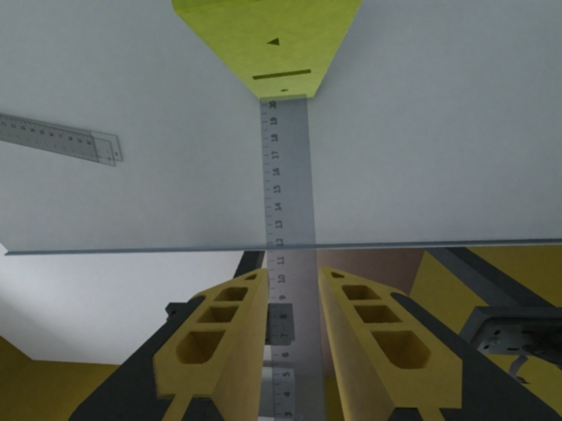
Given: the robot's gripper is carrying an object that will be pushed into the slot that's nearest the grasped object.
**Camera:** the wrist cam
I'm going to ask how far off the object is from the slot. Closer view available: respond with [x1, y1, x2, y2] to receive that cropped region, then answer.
[190, 30, 420, 260]
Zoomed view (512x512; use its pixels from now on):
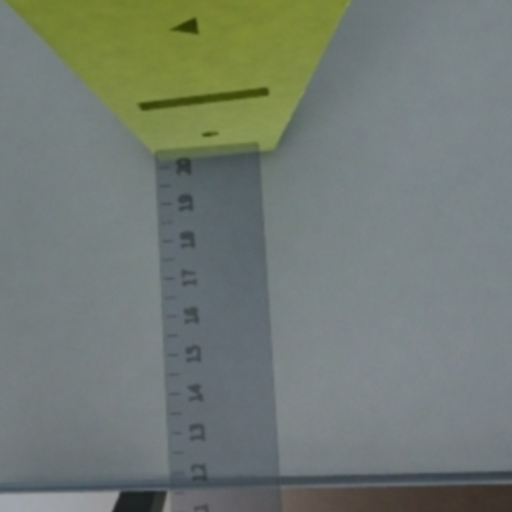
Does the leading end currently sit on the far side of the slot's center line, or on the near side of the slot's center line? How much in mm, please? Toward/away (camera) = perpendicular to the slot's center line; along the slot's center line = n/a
Far side, 4.6 mm
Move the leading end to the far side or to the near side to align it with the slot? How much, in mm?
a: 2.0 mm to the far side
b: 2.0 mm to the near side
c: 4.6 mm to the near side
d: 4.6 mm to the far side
c
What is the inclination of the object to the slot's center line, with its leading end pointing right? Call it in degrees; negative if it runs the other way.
0.4
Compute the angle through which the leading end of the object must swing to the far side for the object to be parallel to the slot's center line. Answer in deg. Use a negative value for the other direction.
-27.6
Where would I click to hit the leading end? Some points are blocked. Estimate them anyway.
[206, 148]
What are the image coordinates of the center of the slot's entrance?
[202, 99]
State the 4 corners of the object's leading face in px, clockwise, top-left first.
[154, 150], [258, 141], [258, 146], [155, 154]
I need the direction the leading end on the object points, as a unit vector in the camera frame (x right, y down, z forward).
[-0.05, -1.00, 0.06]
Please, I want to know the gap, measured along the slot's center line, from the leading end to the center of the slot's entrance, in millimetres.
9.2 mm
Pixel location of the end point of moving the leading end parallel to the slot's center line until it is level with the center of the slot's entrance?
[203, 105]
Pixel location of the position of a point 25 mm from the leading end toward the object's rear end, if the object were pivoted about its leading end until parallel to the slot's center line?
[212, 249]
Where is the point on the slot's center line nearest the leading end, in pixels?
[205, 144]
